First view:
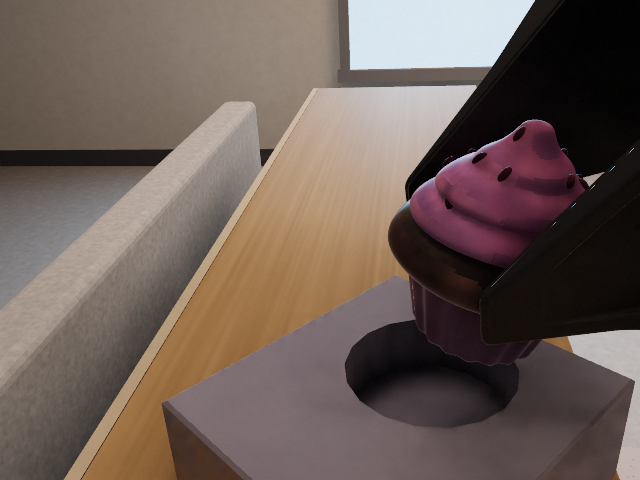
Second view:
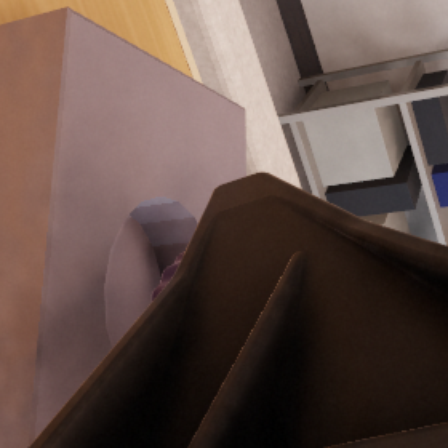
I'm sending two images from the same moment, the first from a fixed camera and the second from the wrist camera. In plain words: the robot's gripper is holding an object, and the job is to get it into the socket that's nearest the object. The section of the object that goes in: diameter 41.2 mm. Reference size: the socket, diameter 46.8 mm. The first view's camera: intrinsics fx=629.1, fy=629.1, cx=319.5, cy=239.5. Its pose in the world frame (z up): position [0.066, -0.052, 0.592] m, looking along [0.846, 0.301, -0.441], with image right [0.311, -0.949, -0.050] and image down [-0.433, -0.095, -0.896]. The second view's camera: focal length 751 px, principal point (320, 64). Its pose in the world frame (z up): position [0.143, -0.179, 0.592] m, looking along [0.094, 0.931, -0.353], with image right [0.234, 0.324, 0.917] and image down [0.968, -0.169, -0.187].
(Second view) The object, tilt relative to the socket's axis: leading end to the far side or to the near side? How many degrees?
10° to the far side
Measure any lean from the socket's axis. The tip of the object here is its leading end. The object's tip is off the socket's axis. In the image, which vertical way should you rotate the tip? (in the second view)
Down
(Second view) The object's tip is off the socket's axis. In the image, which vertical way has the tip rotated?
Up
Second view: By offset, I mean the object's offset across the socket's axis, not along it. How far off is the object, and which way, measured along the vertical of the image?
7 mm toward the bottom
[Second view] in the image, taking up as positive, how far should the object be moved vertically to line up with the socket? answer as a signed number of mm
+7 mm
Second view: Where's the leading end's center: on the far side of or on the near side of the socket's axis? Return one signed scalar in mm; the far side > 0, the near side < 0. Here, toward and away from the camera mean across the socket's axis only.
-8
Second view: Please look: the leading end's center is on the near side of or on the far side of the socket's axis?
near side
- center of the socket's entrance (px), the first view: (430, 367)
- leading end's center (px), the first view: (472, 327)
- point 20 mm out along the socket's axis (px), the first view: (432, 304)
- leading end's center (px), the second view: (195, 321)
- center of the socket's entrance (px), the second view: (166, 294)
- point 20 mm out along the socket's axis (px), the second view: (239, 287)
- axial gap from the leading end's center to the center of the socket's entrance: 13 mm
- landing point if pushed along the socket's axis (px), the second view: (146, 325)
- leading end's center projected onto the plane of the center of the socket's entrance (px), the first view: (469, 367)
